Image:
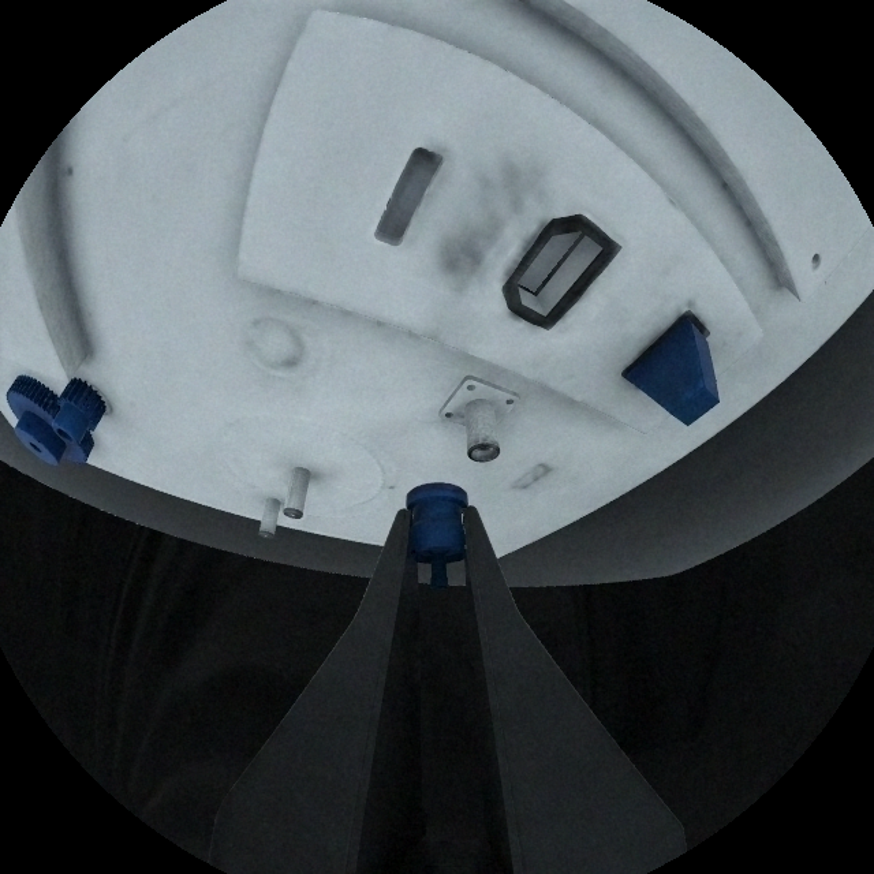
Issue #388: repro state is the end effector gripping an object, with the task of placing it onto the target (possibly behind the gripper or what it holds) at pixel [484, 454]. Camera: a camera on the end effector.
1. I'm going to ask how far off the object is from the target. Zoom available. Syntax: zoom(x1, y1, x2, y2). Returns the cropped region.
zoom(380, 410, 580, 610)
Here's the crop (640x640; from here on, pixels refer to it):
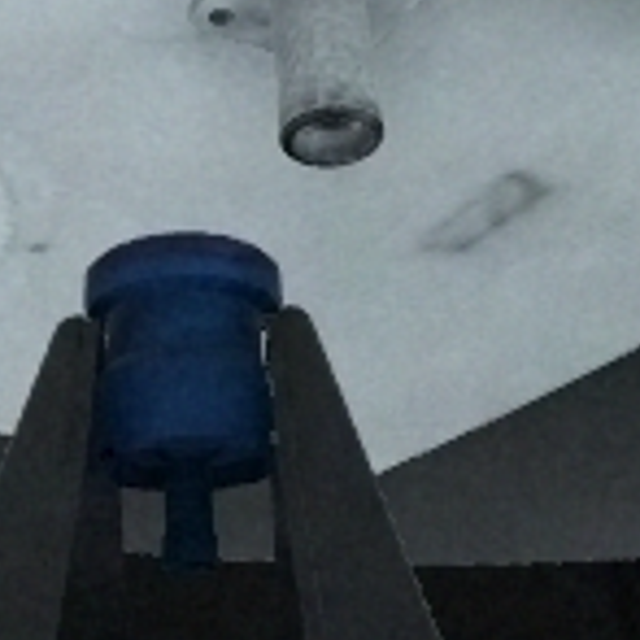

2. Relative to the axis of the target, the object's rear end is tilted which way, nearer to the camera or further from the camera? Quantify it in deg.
0 deg

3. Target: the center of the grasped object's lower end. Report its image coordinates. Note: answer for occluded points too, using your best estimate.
(182, 275)

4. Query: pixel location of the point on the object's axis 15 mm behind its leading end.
(187, 471)

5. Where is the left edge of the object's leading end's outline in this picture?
(85, 280)

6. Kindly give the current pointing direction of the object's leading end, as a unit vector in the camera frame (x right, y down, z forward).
[-0.02, -0.81, 0.59]

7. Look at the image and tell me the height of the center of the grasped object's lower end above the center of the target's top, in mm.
11.1

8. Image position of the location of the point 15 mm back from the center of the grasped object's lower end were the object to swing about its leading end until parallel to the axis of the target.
(183, 471)
